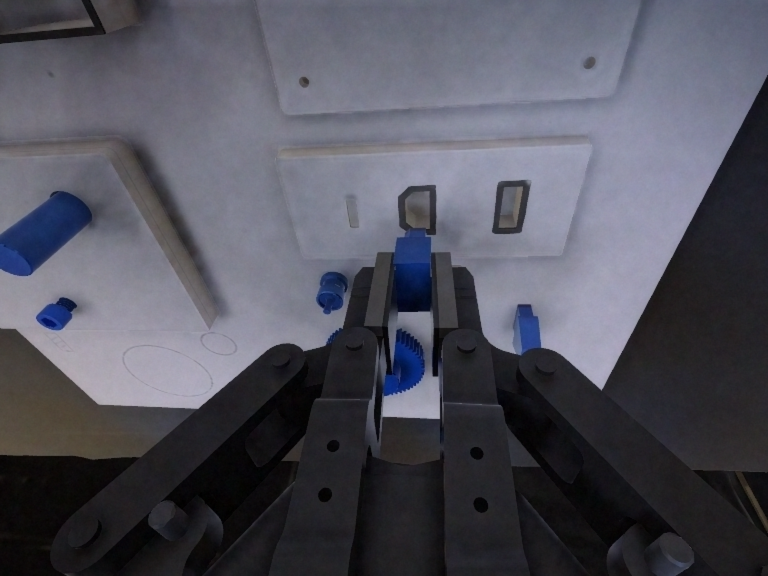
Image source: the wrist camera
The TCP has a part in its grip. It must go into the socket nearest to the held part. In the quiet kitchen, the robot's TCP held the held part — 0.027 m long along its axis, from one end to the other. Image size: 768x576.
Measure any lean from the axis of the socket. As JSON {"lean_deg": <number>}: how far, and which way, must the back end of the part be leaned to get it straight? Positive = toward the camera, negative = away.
{"lean_deg": -5}

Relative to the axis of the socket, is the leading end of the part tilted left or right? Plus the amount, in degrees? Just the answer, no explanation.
0 deg

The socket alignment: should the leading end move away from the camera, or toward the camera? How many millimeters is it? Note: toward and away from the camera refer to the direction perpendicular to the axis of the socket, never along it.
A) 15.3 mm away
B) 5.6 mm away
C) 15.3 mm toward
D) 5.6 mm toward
D

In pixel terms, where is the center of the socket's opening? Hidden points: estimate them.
[417, 211]

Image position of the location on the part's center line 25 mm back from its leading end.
[413, 285]

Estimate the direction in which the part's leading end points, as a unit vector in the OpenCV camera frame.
[0.09, -0.62, 0.78]

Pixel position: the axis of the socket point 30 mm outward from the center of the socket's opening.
[415, 257]

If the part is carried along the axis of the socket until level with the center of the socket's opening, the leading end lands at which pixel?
[417, 222]
